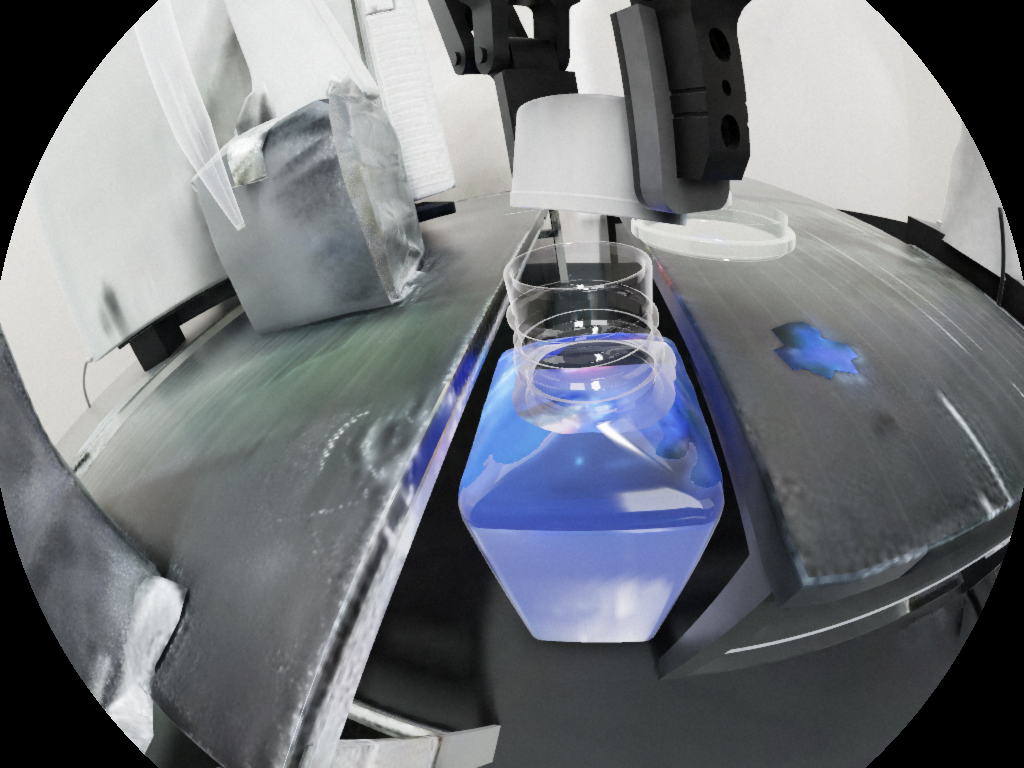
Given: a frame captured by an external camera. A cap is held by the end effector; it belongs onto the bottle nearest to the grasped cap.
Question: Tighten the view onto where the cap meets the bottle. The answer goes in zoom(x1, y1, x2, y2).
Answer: zoom(430, 80, 730, 380)
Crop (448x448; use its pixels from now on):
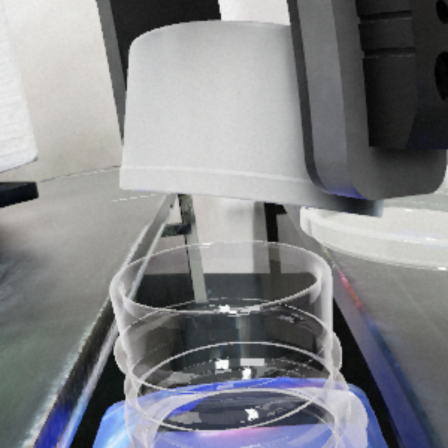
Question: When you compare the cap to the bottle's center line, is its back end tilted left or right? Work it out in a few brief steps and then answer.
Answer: Lower end at (251, 197)
20 mm back along its center line: (259, 75)
If it were straight, that would be at (233, 72)
The difference has a component of 25.8 px right
At about 6.65 px/mm, that's 25.8 / 6.65 = 3.9 mm
Its back end leans asin(3.9 / 20) = 11° that way, so its lower end points left
=> right
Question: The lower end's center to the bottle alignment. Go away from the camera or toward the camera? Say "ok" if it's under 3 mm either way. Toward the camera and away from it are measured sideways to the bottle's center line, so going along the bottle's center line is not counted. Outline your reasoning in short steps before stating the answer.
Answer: Lower end at (251, 197), bottle at (219, 268)
Gap along the axis ≈ 8.8 mm
Pushed straight on, it lands at (256, 250)
Its miss has a component of 14.9 px away from the camera
Scale that way ≈ 1.85 px/mm
Offset = 14.9 / 1.85 = 8.1 mm
=> toward
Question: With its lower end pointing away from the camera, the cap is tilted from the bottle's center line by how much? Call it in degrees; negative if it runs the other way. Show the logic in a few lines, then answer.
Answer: If it were straight, the cap would be seen about 79° from end-on
It's seen about 89° from end-on
Its back end leans 89 - 79 = 10° away from the camera, so its lower end points toward the camera
=> -10
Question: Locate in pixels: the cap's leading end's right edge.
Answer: (377, 216)
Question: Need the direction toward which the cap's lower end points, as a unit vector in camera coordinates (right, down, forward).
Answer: [-0.03, 0.87, 0.49]
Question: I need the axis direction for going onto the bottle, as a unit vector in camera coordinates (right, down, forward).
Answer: [0.19, 0.79, 0.58]
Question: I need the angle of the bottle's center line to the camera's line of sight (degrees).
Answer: 72°
